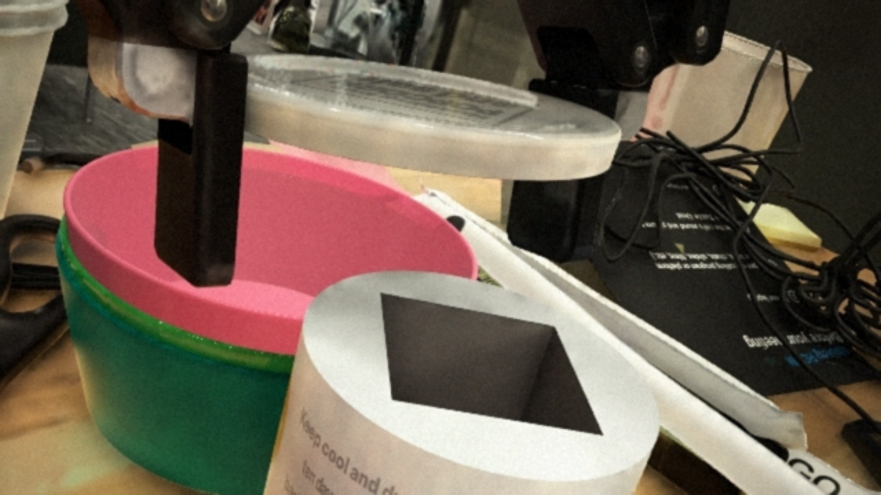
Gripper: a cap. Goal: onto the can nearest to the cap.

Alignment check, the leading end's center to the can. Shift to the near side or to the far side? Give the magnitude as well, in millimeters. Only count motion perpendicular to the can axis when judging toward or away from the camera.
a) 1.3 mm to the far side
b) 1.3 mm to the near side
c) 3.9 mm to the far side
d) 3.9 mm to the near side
d
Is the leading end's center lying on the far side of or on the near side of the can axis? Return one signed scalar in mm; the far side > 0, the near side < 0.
3.9
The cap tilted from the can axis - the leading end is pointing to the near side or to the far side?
Near side
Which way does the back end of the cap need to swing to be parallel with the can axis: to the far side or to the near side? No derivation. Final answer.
Near side
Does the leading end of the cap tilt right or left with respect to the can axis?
Right
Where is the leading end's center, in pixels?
[408, 127]
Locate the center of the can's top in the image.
[484, 358]
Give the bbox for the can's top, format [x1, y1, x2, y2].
[303, 269, 659, 479]
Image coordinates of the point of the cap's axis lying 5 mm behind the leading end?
[412, 101]
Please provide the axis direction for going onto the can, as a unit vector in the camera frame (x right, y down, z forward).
[-0.27, 0.89, 0.38]
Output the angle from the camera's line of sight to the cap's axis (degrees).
80.8°
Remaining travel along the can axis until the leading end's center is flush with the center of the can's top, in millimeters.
40.4 mm
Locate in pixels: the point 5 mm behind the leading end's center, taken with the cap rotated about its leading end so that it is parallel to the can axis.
[415, 102]
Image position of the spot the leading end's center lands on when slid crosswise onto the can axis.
[546, 175]
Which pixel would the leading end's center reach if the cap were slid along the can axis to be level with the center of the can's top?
[358, 310]
